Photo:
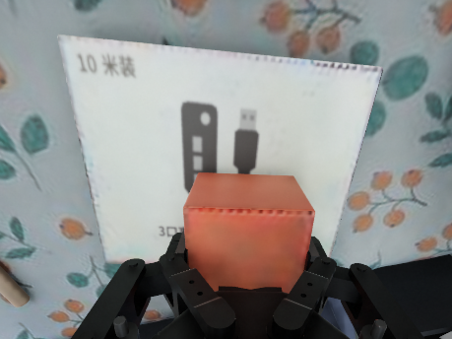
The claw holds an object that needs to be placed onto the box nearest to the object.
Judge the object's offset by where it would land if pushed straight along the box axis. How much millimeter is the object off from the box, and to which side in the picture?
19 mm to the right

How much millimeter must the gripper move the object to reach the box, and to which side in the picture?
19 mm to the left

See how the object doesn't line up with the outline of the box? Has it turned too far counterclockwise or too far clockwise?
counterclockwise

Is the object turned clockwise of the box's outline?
No.

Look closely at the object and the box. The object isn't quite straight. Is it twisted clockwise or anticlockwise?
anticlockwise

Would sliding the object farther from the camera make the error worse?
Yes

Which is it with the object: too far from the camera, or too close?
Too far from the camera, 27 mm.
